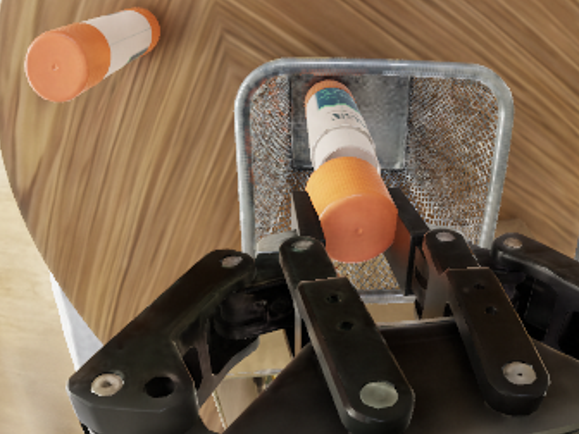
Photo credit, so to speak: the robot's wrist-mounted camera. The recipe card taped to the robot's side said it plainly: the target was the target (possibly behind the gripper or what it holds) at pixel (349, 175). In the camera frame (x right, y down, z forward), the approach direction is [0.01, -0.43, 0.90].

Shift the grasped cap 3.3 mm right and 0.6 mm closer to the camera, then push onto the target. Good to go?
Not yet. Tilt the grasped cap's back end 3 degrees left and 6 degrees closer to the camera, pivoting on its leading end. Then make that move, and guide it straight on.
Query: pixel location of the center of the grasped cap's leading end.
(344, 191)
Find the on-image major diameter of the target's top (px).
64
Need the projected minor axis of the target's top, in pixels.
58
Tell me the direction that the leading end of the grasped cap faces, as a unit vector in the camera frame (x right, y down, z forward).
[-0.08, -0.50, 0.86]
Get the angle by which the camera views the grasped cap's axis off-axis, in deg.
32
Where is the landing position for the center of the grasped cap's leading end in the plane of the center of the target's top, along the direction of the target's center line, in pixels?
(341, 179)
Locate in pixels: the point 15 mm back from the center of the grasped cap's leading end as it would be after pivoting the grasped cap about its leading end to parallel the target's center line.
(348, 211)
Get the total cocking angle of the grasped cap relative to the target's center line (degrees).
7
